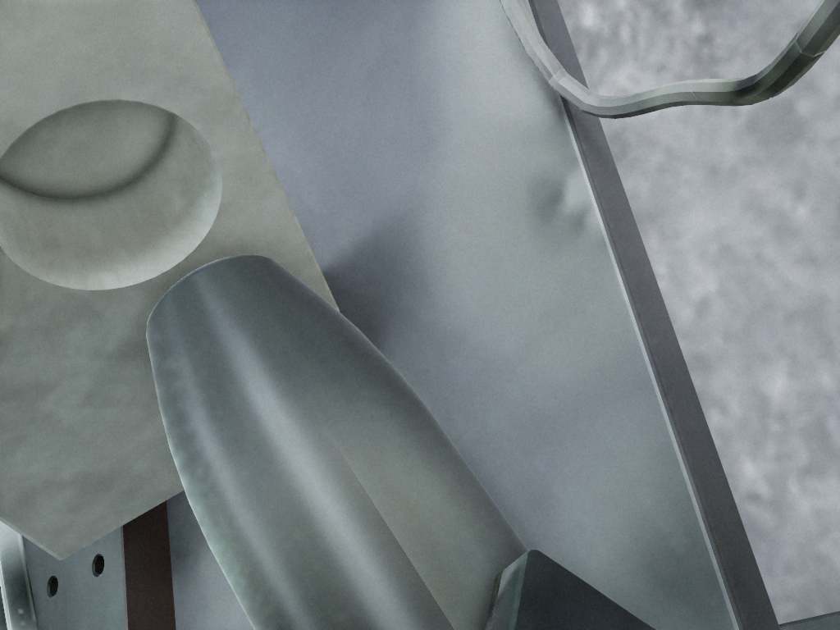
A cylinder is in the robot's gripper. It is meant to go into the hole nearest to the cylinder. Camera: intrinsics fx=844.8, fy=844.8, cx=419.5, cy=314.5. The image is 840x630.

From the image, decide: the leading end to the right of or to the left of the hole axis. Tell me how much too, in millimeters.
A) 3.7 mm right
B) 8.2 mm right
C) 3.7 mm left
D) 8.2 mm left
B

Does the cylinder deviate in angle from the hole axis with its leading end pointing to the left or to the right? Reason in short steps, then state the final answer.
Leading end at (212, 299)
50 mm back along its center line: (368, 550)
If it were straight, that would be at (331, 536)
The difference has a component of 31.7 px to the right
At about 7.2 px/mm, that's 31.7 / 7.2 = 4.4 mm
Its tail end leans asin(4.4 / 50) = 5° that way, so its leading end points to the left
Final answer: Left

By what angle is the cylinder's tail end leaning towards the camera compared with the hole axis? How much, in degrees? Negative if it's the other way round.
-15

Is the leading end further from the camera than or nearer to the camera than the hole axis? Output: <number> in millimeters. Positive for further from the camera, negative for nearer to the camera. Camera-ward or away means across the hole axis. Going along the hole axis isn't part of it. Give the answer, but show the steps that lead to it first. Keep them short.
Leading end at (212, 299), hole at (112, 202)
Gap along the axis ≈ 20.3 mm
Pushed straight in, it lands at (177, 229)
Its miss has a component of 50.3 px further from the camera
Scale that way ≈ 4.52 px/mm
Offset = 50.3 / 4.52 = 11.1 mm
Final answer: +11.1

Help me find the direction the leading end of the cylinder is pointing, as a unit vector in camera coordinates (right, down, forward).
[-0.55, -0.75, 0.36]

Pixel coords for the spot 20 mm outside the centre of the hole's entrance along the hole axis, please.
(143, 273)
